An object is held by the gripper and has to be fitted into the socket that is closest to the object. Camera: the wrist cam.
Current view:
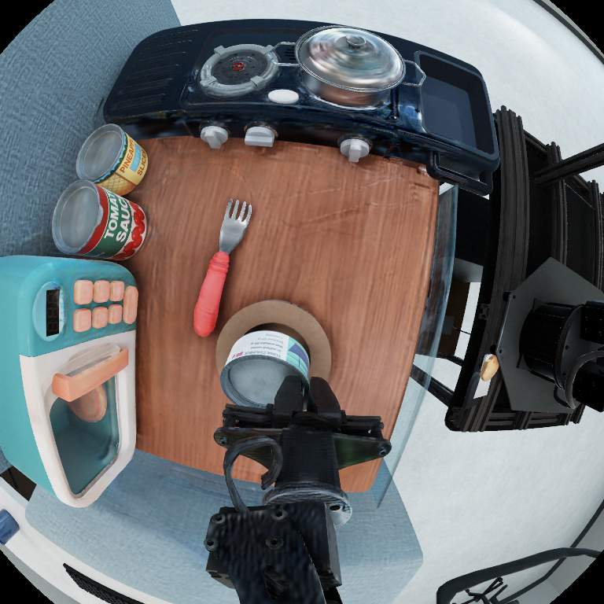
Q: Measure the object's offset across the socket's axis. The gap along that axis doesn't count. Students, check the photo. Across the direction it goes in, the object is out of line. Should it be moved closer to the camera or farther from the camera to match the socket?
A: Farther

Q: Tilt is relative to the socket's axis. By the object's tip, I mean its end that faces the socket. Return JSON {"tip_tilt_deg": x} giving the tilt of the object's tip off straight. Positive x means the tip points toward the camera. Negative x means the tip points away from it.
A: {"tip_tilt_deg": 25}

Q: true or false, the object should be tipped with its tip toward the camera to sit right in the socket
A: false

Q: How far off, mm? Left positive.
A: 1.9 mm
